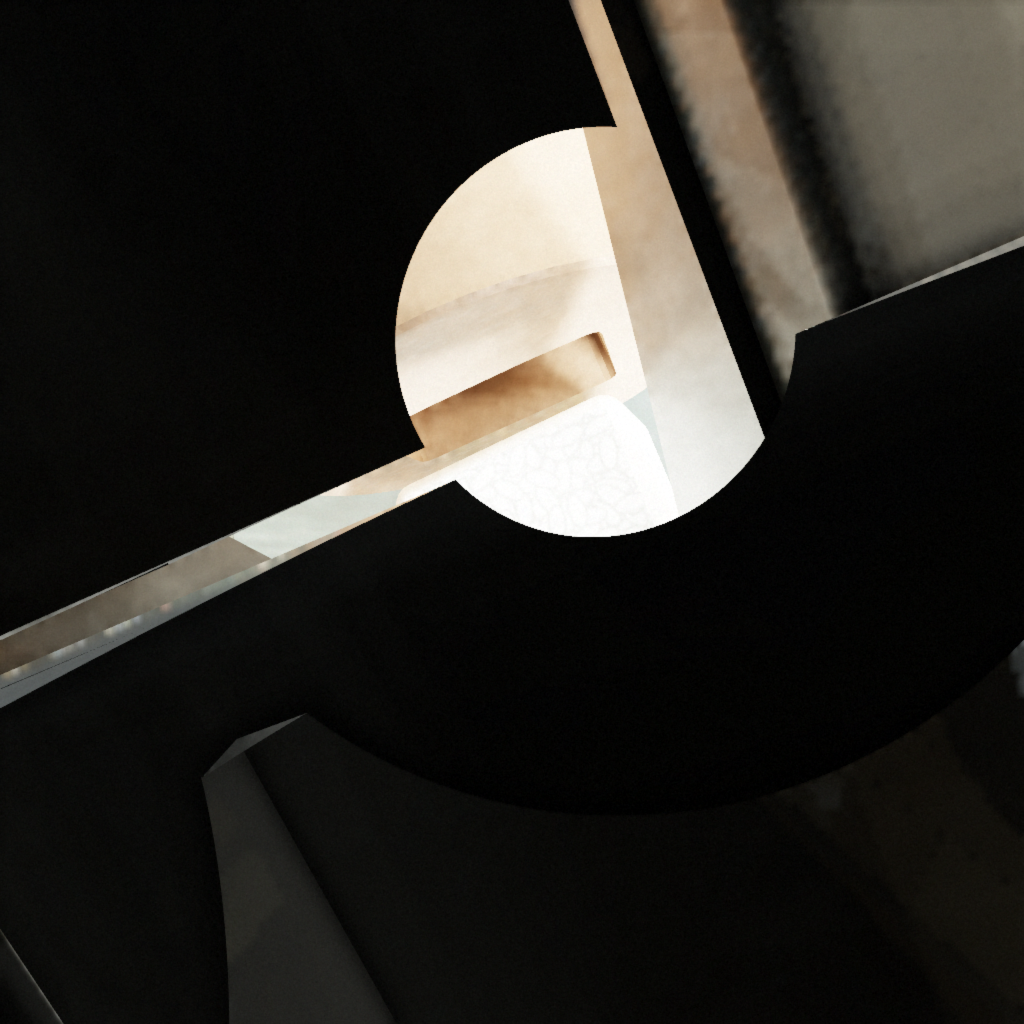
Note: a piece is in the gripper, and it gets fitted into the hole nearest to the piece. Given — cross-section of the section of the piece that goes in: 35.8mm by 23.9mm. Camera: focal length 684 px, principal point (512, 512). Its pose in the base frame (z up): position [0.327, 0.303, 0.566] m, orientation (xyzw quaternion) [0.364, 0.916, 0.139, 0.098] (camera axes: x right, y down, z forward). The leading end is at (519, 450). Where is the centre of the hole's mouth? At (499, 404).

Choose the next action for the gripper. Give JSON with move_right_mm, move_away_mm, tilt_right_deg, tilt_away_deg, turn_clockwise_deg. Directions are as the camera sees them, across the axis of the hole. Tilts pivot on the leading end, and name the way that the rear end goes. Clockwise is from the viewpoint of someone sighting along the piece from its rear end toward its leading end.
{"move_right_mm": -0.4, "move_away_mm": 0.2, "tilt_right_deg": 0, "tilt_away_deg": 0, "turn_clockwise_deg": 6}
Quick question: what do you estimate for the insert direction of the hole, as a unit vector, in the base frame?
[-0.29, -0.86, -0.42]
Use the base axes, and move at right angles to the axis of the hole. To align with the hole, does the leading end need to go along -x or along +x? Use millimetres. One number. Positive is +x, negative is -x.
0.4
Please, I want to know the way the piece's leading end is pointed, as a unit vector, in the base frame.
[-0.29, -0.86, -0.43]
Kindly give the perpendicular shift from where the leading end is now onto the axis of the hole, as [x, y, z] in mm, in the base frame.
[0.4, -0.1, -0.2]
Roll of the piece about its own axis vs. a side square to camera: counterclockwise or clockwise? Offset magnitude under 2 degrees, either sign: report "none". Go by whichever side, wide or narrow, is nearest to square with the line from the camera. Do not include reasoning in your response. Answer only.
Counterclockwise
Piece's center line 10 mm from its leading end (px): (543, 511)
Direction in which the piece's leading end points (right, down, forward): [-0.35, -0.92, 0.16]
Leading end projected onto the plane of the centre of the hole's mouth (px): (501, 403)
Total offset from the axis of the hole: 0.4 mm
